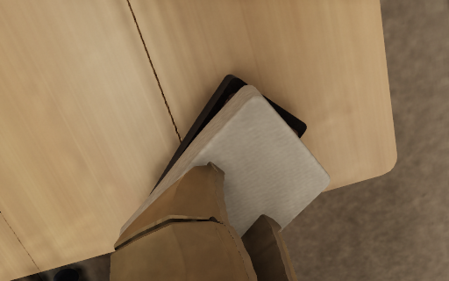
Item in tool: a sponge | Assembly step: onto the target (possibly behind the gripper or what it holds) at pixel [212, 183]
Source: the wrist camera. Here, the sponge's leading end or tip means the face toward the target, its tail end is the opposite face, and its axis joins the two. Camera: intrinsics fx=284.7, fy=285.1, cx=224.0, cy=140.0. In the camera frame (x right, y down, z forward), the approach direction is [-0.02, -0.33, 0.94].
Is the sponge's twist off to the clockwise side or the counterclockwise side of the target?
clockwise
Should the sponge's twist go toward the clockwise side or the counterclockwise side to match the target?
counterclockwise
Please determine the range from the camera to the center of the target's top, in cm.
18.6 cm
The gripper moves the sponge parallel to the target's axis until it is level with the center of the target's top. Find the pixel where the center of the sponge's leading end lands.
(224, 181)
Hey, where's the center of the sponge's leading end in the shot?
(224, 191)
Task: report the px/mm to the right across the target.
1.5
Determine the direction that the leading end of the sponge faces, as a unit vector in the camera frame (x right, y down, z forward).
[-0.16, -0.45, 0.88]
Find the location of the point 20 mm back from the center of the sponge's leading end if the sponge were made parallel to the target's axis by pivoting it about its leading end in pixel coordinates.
(225, 210)
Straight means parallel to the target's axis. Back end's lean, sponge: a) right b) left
a
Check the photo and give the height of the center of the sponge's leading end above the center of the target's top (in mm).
13.0 mm
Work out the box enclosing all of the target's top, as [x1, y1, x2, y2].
[140, 79, 295, 264]
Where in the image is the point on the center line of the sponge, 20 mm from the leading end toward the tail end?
(230, 214)
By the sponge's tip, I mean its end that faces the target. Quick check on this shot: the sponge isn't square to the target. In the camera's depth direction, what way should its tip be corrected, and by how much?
Away from the camera, 8°
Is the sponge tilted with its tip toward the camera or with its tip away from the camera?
It's tilted 8° with its tip toward the camera.
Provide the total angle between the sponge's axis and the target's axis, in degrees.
11°
